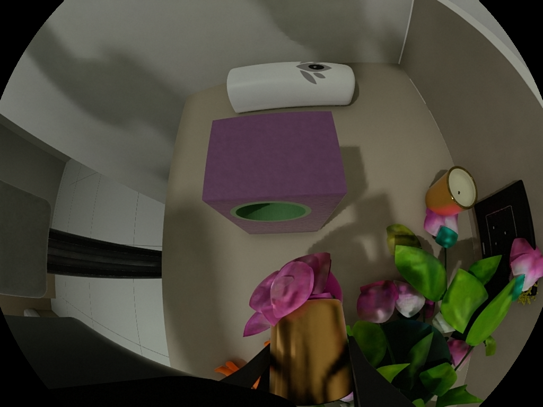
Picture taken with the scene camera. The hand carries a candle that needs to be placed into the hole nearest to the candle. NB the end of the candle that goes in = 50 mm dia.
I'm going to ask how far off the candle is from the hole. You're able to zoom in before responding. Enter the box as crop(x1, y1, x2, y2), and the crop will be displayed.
crop(180, 87, 500, 407)
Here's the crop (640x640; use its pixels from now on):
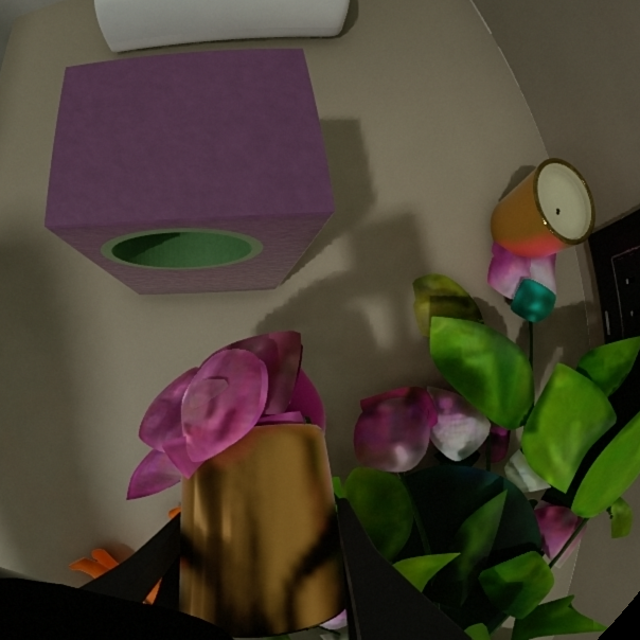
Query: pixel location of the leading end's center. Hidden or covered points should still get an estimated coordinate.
(252, 435)
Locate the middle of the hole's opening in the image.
(181, 252)
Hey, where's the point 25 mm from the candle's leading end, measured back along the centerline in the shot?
(257, 507)
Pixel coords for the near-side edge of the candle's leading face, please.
(257, 424)
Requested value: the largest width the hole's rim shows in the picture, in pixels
141 px
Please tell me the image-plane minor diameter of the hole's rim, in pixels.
35 px
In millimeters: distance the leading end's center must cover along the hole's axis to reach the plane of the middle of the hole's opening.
65 mm
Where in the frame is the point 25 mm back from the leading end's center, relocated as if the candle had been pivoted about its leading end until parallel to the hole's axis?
(252, 502)
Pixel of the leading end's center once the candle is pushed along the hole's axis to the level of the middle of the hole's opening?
(245, 247)
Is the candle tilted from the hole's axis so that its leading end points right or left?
left
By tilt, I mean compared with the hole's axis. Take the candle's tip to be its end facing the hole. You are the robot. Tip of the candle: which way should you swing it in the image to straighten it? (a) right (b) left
a
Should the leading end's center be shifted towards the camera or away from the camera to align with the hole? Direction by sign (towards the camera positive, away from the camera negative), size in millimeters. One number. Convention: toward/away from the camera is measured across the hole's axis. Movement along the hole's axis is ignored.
-4
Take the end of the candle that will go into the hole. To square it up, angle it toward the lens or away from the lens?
Toward the lens
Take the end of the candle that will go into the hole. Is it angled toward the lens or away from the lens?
Away from the lens
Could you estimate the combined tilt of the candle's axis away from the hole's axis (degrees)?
20 degrees
